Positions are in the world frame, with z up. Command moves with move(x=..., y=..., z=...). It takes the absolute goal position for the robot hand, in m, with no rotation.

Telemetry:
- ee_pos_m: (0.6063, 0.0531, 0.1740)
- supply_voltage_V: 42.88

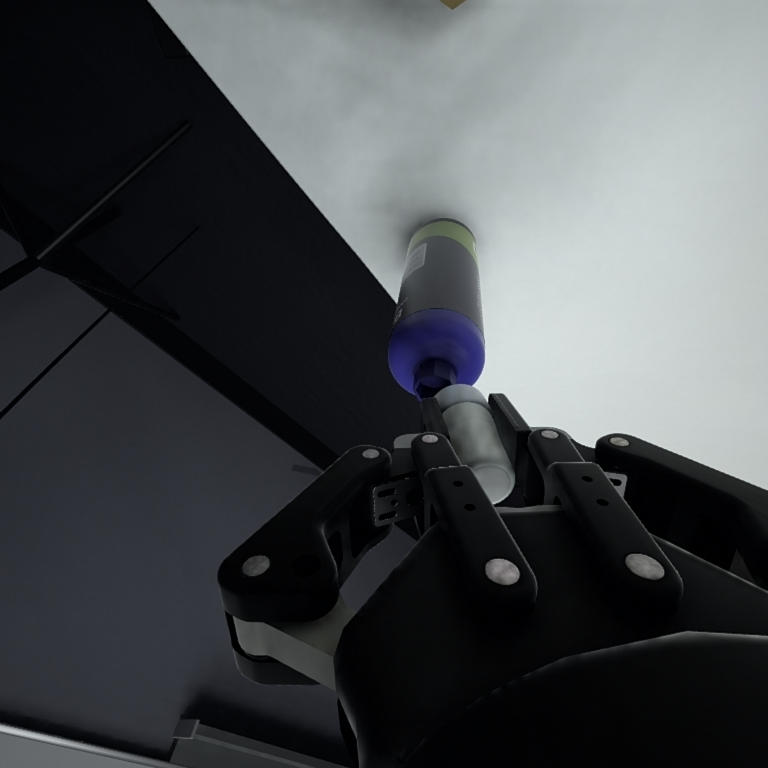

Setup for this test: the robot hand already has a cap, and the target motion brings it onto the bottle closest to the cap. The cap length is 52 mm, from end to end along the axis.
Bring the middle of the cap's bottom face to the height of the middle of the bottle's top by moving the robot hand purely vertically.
move(x=0.6063, y=0.0531, z=0.1586)
